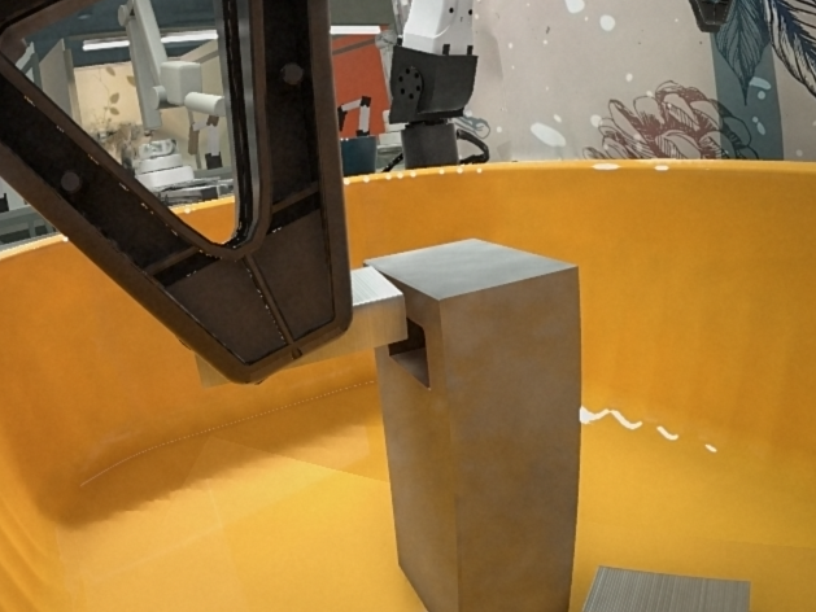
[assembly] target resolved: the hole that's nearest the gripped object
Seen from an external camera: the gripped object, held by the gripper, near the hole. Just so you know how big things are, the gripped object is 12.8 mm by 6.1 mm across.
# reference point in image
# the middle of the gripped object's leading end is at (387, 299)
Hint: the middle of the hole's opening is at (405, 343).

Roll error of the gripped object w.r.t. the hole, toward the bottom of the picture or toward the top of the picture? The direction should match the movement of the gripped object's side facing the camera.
Down
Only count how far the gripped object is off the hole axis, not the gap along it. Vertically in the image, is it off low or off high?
High
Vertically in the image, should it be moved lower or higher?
Lower
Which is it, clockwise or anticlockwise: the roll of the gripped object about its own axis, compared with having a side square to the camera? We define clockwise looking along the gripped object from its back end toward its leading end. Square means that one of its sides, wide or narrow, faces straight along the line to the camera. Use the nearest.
Clockwise
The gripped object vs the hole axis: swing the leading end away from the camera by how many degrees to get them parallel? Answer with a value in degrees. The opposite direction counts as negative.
1
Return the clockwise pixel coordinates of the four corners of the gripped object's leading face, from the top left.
(369, 264), (404, 295), (407, 338), (374, 303)
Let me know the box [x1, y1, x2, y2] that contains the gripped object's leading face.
[369, 264, 407, 338]
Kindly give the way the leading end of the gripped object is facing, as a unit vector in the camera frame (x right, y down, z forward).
[0.96, -0.21, 0.16]
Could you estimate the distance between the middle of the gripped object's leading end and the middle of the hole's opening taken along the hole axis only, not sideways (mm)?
1
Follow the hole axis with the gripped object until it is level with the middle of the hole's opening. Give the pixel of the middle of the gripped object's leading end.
(396, 297)
